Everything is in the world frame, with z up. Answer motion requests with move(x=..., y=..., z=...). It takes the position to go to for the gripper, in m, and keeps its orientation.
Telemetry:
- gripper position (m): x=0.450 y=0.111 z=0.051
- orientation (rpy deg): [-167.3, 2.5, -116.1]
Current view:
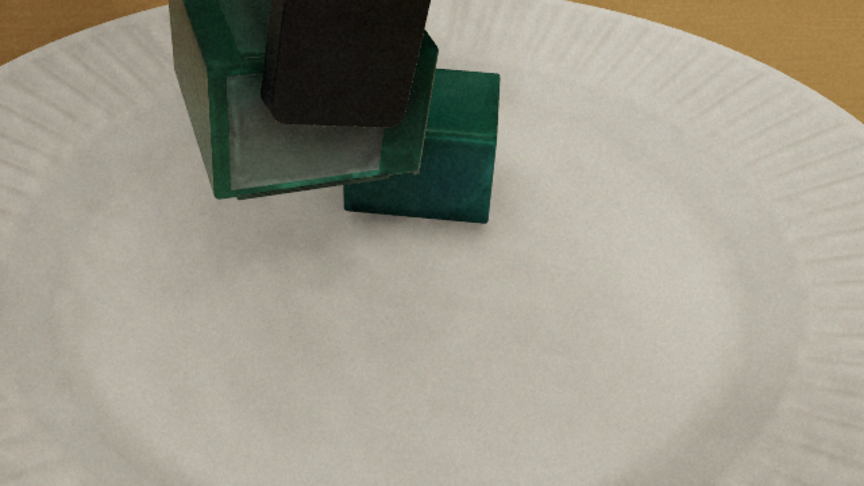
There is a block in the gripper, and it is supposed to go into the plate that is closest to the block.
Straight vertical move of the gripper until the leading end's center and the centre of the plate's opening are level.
move(x=0.450, y=0.111, z=0.027)

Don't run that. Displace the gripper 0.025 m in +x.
move(x=0.475, y=0.111, z=0.051)
